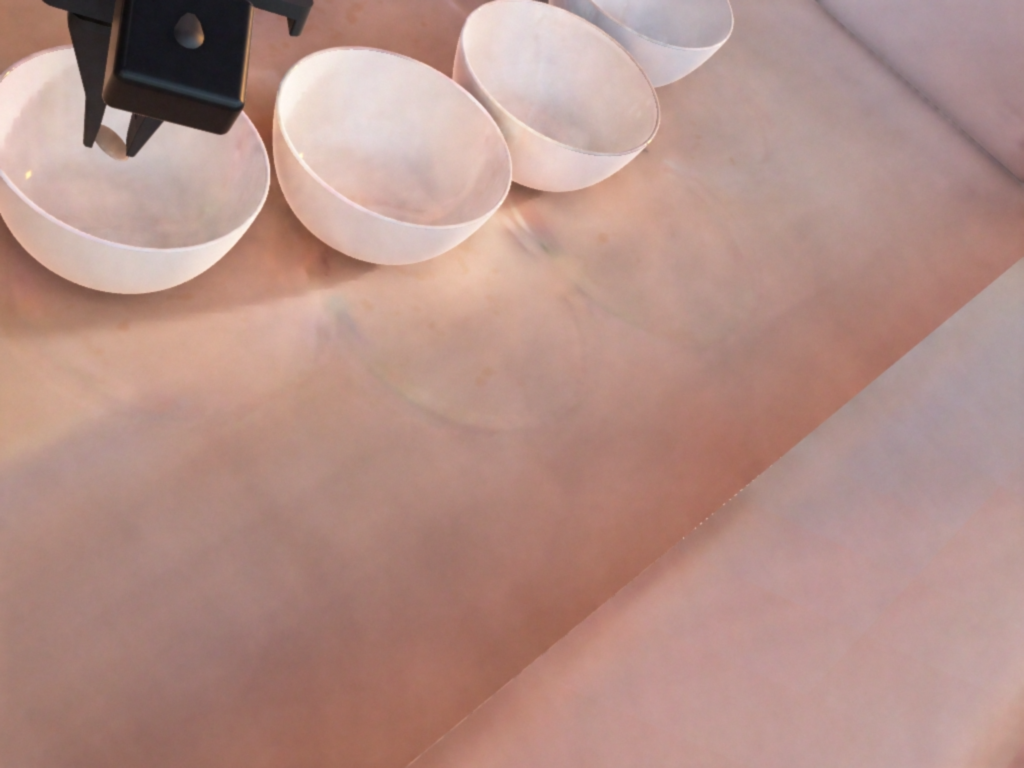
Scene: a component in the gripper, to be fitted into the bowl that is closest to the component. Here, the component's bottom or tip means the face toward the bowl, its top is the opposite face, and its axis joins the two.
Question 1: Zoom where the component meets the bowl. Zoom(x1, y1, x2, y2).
zoom(0, 0, 460, 460)
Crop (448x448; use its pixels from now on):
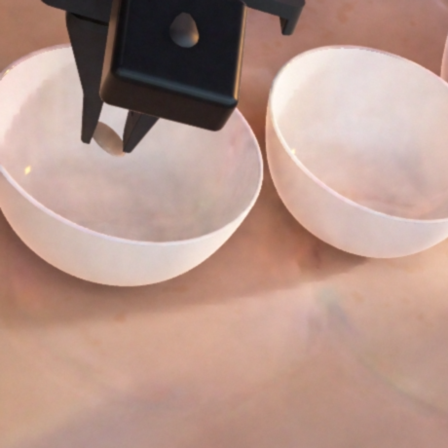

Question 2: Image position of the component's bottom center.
[106, 140]

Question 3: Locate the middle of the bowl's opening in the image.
[128, 139]

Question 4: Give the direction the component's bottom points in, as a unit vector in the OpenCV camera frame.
[-0.50, 0.57, 0.65]

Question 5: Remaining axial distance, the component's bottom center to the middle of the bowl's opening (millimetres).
3.3 mm

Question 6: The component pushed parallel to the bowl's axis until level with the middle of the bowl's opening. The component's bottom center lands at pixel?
[104, 146]

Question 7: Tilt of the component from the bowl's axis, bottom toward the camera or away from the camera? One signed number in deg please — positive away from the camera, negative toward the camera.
-1

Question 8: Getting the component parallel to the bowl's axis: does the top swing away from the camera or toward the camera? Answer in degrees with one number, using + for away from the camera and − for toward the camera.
-1

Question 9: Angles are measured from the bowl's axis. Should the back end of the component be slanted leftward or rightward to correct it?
It should be slanted leftward.

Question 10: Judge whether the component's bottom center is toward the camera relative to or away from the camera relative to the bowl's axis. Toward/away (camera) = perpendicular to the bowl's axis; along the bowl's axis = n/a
Toward
